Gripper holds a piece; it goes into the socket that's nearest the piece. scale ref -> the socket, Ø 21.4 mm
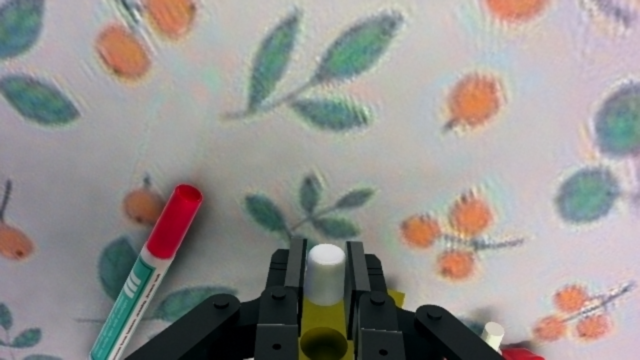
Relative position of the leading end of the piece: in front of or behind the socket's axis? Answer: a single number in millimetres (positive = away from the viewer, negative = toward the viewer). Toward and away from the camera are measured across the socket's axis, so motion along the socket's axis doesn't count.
-4.0

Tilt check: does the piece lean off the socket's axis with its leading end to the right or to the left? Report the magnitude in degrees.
Right, 1 degree
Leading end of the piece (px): [324, 291]
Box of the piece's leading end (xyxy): [304, 278, 344, 306]
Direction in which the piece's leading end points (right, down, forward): [-0.05, 0.87, 0.50]
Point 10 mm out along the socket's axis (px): [325, 327]
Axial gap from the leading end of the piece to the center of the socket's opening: 33.2 mm
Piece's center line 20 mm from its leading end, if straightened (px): [328, 252]
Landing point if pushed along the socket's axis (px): [318, 350]
